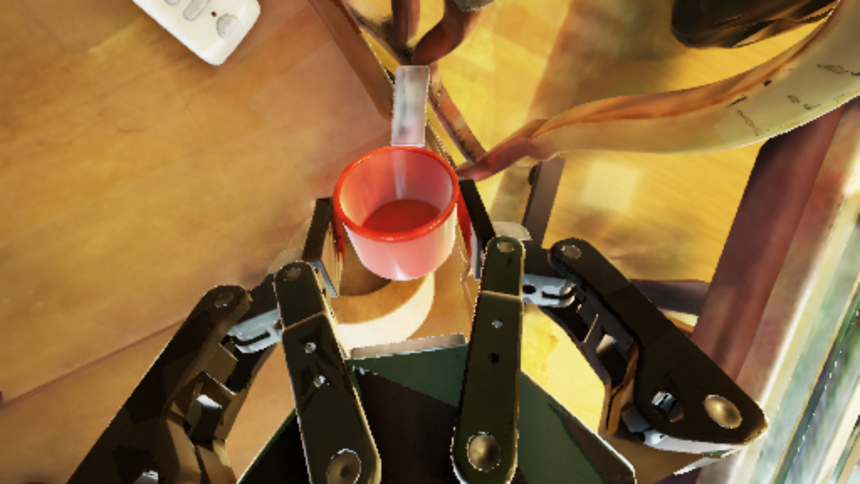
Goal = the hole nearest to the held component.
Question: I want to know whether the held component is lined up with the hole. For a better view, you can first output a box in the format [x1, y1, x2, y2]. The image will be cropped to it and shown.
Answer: [260, 10, 600, 350]
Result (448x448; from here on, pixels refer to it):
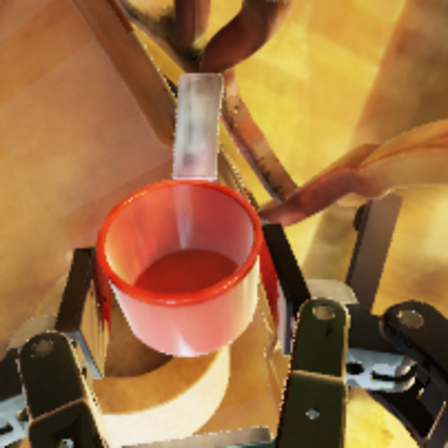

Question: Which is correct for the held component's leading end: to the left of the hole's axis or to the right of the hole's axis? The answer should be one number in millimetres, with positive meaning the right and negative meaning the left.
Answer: 24.8

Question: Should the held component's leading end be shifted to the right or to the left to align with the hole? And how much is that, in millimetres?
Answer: Left, 24.8 mm

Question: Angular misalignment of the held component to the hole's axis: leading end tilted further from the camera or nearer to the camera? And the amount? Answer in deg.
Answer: 0°
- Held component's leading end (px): (190, 298)
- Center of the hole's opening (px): (129, 319)
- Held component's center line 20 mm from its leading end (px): (184, 264)
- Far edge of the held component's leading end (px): (176, 251)
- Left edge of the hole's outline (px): (64, 336)
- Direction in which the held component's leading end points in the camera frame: [0.04, 0.56, 0.83]
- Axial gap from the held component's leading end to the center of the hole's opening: 10.7 mm
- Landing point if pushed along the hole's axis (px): (193, 314)
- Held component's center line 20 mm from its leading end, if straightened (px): (185, 264)
